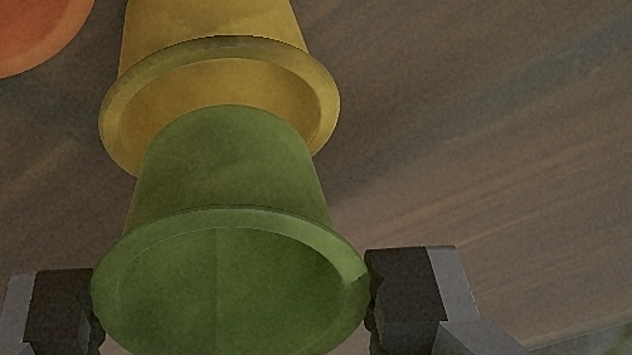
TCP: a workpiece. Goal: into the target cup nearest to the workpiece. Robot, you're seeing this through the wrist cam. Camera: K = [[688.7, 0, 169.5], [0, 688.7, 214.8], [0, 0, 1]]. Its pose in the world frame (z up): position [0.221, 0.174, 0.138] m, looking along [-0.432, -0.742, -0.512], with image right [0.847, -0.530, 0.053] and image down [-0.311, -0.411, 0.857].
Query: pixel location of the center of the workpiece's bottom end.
(226, 169)
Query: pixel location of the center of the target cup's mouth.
(219, 130)
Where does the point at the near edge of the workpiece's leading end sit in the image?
(219, 101)
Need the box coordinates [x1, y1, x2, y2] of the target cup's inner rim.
[118, 60, 320, 185]
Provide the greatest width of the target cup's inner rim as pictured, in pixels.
202
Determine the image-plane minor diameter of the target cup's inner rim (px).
124
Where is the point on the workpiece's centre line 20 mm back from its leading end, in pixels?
(227, 236)
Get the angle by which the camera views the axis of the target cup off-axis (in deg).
53
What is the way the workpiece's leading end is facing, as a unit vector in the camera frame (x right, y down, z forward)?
[0.04, -0.71, 0.70]
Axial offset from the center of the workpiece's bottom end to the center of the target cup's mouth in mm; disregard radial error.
13.3 mm
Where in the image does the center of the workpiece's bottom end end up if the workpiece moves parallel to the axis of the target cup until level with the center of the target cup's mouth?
(220, 121)
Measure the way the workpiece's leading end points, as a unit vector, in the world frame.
[-0.04, -0.25, -0.97]
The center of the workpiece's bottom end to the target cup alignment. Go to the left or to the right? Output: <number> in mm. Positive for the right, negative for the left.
-0.6
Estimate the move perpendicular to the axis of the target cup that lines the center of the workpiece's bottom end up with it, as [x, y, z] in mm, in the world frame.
[-2.0, -3.0, 0.0]
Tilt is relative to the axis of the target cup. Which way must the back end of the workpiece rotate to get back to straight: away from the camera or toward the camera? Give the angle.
Away from the camera, 14°
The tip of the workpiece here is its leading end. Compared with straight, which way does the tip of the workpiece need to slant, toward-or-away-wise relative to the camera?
Toward the camera
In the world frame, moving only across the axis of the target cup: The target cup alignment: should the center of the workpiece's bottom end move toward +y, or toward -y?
-y
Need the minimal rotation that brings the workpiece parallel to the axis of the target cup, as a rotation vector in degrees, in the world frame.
[14, -3, 0]
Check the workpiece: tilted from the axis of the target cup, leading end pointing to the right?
yes
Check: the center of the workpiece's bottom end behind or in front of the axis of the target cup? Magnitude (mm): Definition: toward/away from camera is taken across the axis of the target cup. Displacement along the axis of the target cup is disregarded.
3.5 mm in front
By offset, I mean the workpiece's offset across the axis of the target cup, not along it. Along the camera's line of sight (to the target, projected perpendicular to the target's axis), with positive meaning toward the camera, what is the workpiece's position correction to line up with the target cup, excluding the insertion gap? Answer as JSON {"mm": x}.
{"mm": -3.5}
